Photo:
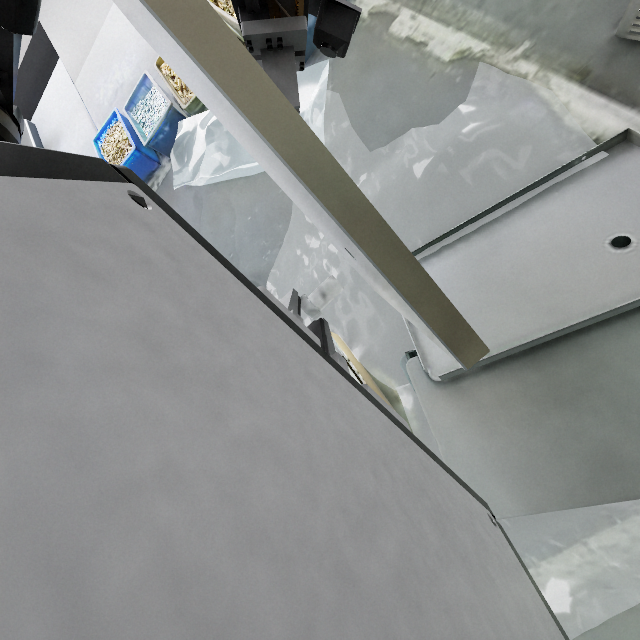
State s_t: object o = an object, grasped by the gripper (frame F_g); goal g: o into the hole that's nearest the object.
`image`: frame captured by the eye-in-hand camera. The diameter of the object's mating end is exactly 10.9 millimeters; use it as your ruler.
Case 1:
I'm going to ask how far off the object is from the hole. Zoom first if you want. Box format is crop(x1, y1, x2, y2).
crop(260, 220, 370, 330)
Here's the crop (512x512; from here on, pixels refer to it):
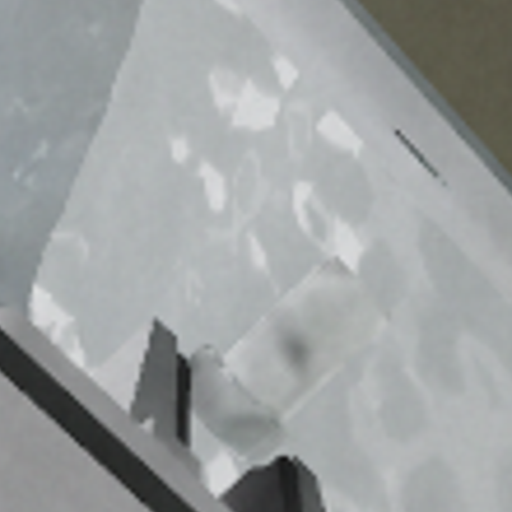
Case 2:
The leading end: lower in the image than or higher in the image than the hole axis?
Lower
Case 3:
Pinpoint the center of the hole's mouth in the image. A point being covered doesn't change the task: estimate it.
(425, 162)
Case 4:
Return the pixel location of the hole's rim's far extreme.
(423, 164)
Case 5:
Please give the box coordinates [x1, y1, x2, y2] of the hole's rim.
[392, 126, 458, 197]
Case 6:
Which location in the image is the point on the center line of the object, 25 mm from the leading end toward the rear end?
(215, 426)
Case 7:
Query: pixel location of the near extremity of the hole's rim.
(427, 159)
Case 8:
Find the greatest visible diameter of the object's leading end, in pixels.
91 px
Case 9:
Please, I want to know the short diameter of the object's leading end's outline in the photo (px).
2 px
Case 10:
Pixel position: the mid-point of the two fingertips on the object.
(199, 435)
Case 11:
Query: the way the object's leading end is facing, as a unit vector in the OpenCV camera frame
[0.72, -0.68, -0.12]
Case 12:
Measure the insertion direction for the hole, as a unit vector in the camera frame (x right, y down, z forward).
[0.72, -0.68, -0.16]
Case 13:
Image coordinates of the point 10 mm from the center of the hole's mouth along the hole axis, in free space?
(363, 222)
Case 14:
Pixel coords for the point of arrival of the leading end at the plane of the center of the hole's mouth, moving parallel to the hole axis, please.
(455, 196)
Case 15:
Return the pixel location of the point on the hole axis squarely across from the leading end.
(332, 252)
